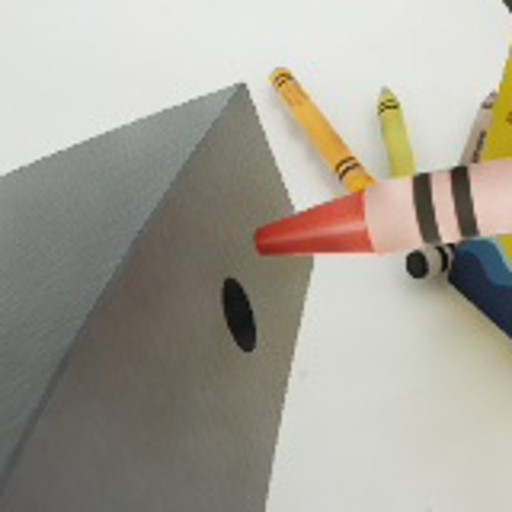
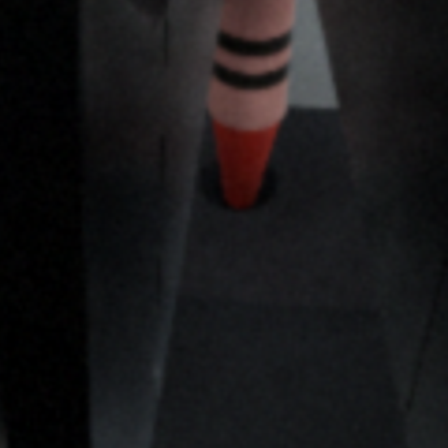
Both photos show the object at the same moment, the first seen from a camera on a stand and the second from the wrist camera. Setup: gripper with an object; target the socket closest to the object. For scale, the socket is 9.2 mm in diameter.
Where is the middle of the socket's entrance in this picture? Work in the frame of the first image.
(239, 314)
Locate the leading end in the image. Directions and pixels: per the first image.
(257, 242)
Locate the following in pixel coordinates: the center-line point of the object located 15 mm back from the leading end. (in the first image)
(388, 216)
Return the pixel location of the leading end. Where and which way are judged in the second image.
(239, 200)
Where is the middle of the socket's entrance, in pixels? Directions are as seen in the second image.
(238, 182)
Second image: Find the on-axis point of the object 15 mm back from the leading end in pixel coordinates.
(247, 93)
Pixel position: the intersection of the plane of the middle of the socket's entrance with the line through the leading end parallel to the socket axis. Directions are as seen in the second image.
(238, 236)
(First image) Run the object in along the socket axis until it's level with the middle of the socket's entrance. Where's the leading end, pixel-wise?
(208, 257)
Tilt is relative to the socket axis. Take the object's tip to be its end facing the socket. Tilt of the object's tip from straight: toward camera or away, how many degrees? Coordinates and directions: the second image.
Toward, 5°
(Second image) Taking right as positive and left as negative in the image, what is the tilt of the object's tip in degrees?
-2°
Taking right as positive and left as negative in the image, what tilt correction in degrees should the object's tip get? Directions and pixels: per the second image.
2°
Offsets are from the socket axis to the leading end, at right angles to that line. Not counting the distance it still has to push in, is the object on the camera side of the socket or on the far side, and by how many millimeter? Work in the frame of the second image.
On the camera side, 8.5 mm.
